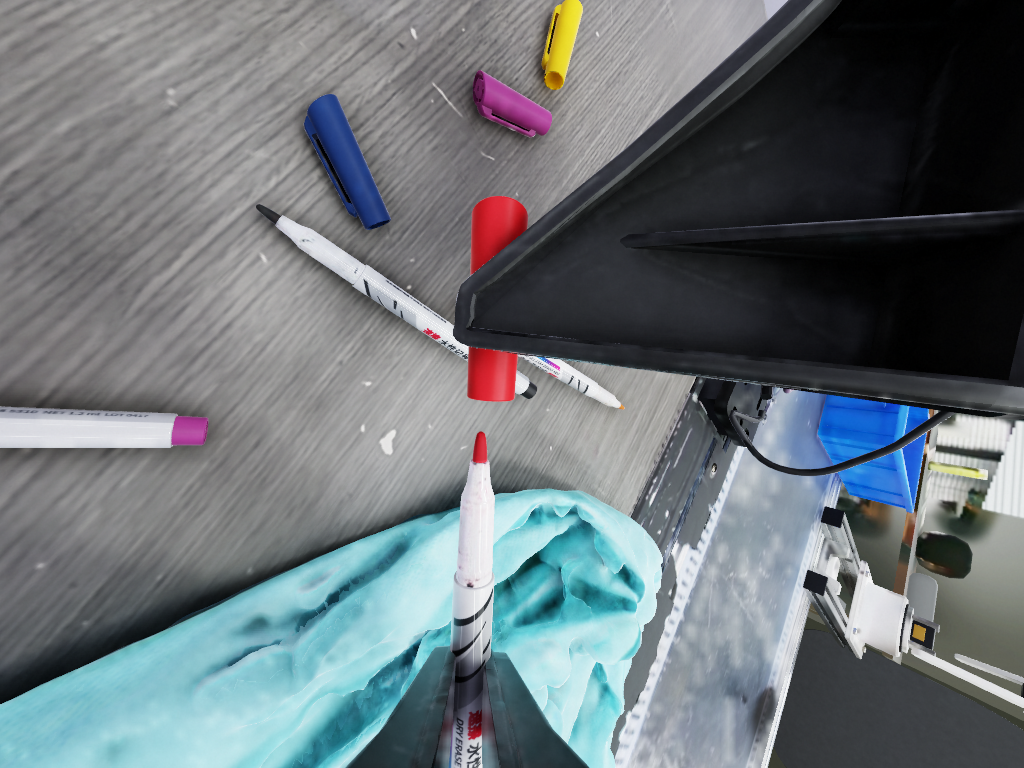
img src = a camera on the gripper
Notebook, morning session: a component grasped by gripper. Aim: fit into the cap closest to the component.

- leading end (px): (481, 431)
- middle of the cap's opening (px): (490, 398)
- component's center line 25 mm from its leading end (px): (476, 532)
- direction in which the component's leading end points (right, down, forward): [0.06, -0.99, -0.09]
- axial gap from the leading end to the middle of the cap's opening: 8.4 mm
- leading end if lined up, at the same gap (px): (488, 434)
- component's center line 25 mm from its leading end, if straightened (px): (476, 532)
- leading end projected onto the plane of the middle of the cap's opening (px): (482, 396)
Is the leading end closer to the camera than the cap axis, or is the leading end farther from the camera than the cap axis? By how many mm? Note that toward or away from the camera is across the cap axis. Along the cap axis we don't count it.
2.2 mm farther
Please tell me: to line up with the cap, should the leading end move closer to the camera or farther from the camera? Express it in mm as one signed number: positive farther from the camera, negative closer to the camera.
-2.2
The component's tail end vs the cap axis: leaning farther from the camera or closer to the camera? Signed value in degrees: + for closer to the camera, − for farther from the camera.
0.2
